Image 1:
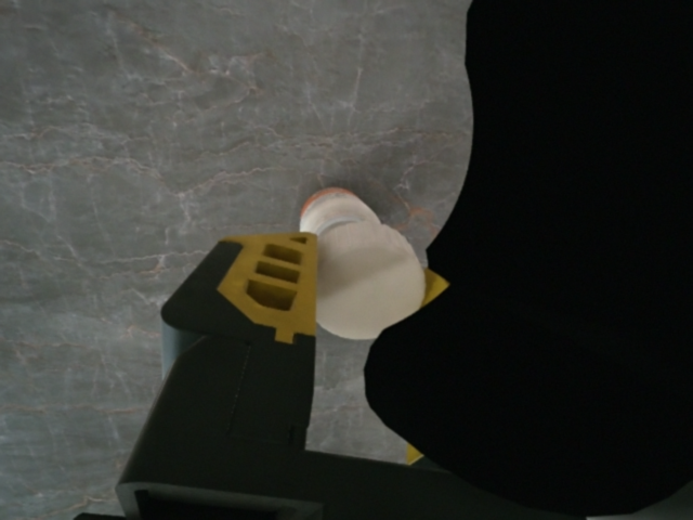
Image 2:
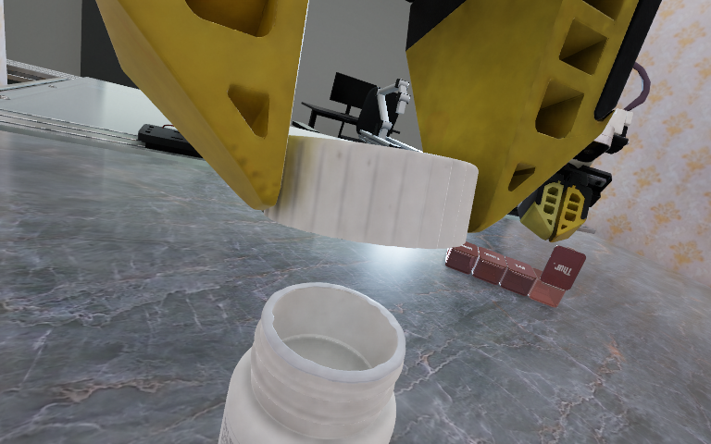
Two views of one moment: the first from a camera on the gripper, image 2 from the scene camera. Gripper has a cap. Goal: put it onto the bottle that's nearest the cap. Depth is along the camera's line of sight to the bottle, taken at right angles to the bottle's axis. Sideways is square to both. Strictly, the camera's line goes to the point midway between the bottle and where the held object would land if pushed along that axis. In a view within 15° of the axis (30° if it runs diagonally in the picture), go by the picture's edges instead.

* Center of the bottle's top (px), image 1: (347, 254)
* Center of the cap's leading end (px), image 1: (361, 272)
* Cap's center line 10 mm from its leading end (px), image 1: (364, 287)
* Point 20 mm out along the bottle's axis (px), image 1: (352, 269)
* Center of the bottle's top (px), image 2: (336, 321)
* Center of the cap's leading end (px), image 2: (363, 222)
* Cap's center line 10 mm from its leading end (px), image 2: (370, 175)
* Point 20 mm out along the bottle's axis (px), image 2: (359, 248)
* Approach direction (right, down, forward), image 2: [-0.28, 0.91, 0.32]
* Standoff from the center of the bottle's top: 27 mm
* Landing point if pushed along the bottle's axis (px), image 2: (331, 326)
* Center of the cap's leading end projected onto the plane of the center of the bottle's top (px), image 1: (352, 252)
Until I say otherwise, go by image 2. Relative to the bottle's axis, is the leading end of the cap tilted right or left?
Right
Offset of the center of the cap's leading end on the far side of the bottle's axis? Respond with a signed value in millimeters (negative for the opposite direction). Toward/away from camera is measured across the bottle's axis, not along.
-3
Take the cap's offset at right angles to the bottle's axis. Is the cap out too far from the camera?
No
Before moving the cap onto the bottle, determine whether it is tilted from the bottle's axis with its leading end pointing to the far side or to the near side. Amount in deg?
Near side, 10 degrees
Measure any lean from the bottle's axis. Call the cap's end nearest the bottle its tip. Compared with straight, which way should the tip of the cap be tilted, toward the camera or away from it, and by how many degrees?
Away from the camera, 10°
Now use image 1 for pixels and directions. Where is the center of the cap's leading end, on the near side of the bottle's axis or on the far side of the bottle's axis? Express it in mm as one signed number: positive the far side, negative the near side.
0
